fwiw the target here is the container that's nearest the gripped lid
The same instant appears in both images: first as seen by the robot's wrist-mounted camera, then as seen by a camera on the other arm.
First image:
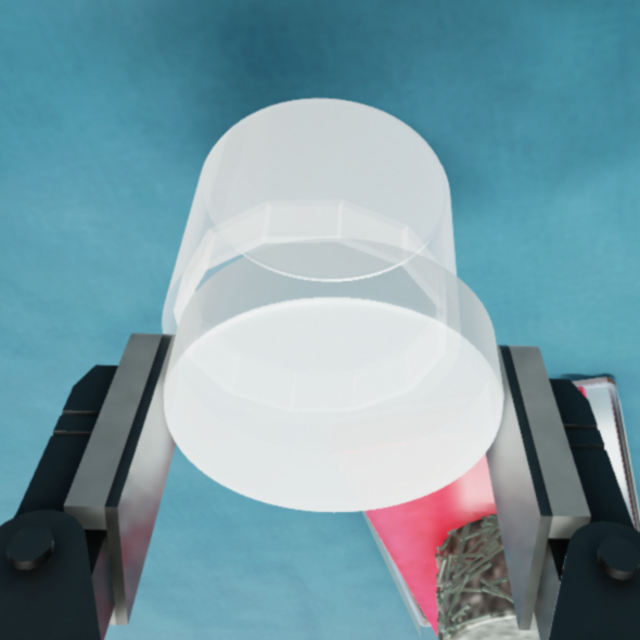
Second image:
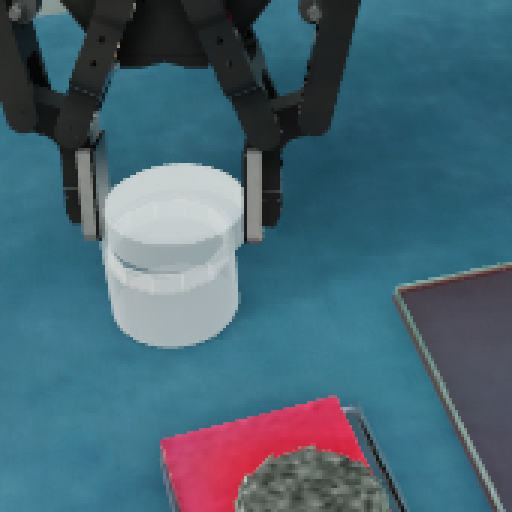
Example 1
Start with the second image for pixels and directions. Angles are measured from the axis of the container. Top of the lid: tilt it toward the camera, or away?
Toward
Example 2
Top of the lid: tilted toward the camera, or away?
Away
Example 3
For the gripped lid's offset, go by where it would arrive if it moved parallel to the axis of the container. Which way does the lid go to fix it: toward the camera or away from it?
Away from the camera, 1.1 mm.
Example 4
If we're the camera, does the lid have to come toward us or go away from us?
away from us
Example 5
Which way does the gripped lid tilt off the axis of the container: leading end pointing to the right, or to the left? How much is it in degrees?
Left, 1.6°
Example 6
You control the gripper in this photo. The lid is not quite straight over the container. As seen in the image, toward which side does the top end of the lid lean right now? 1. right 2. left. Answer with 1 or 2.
1
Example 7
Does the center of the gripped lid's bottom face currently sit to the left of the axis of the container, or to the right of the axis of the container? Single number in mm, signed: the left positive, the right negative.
-4.2
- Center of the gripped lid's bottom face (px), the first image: [336, 357]
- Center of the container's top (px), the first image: [313, 333]
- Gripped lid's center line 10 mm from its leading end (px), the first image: [334, 406]
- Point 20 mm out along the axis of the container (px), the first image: [303, 435]
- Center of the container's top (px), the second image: [167, 237]
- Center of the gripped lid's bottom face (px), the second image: [177, 228]
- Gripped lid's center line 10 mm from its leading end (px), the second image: [175, 206]
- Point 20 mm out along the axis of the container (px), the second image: [162, 196]
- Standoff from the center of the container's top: 4.8 mm
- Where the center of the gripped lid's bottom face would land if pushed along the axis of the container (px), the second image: [178, 237]
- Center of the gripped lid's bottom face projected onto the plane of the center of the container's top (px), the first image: [338, 335]
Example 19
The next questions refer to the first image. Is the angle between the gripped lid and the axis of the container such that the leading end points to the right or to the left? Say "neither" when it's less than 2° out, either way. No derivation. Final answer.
neither
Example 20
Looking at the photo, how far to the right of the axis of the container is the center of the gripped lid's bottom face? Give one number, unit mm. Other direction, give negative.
4.3
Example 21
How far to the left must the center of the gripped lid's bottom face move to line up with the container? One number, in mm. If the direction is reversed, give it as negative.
4.3
